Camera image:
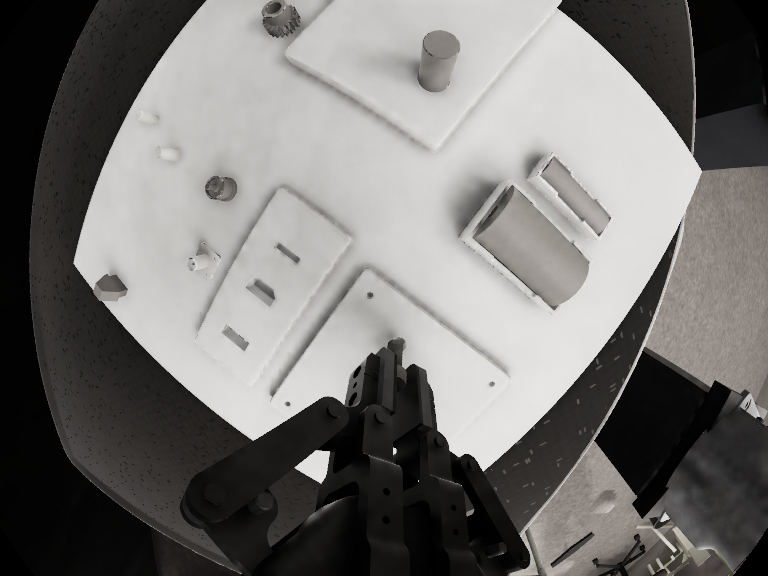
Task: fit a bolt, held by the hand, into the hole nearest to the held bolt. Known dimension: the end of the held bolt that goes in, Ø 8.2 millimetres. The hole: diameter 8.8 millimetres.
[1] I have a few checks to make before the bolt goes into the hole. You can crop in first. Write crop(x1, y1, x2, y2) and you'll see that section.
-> crop(340, 280, 440, 380)
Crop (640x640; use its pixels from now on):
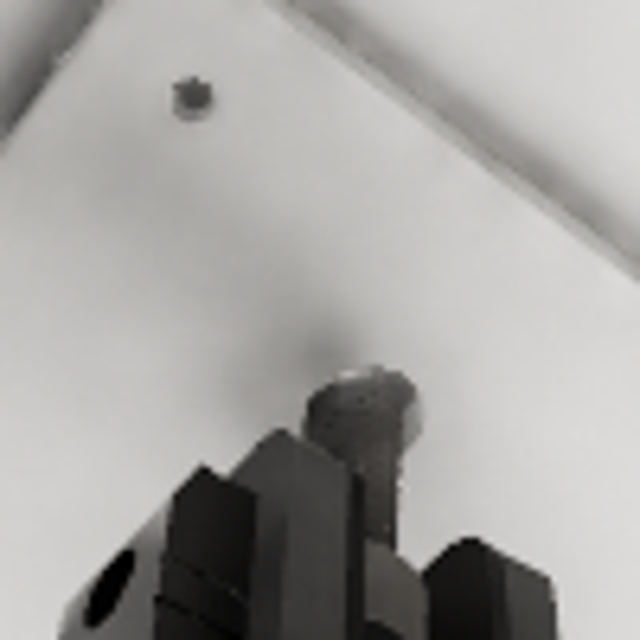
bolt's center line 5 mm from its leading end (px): (351, 453)
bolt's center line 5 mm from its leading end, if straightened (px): (352, 435)
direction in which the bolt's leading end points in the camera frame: [0.07, -0.54, 0.84]
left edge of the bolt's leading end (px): (304, 409)
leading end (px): (353, 412)
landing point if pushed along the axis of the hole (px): (355, 385)
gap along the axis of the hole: 6.1 mm
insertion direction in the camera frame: [0.05, -0.20, 0.98]
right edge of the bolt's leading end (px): (403, 414)
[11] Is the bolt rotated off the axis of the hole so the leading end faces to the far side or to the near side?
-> near side
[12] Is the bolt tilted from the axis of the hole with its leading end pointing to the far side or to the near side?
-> near side
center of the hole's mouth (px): (371, 414)
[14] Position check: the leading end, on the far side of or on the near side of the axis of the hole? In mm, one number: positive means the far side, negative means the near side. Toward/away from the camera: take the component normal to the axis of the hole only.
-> -2.7
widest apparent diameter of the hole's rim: 102 px
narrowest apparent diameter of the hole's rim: 94 px
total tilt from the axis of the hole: 21°
